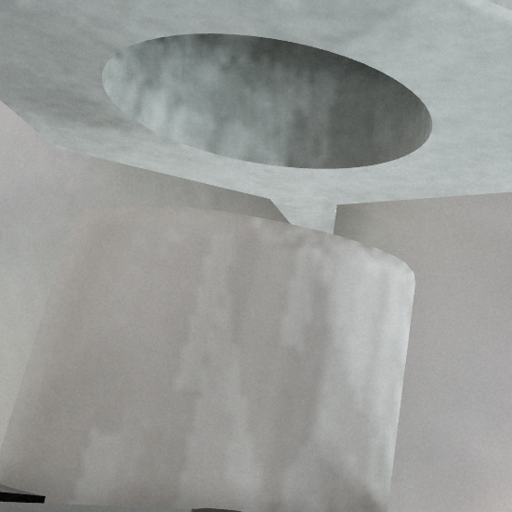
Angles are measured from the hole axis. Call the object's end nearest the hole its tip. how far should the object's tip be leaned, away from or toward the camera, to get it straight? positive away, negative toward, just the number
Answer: +3.4°
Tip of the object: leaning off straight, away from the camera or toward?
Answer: Toward
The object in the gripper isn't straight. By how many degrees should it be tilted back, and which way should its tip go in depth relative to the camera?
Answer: 3.4°, tip away from the camera
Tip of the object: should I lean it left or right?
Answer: Left.
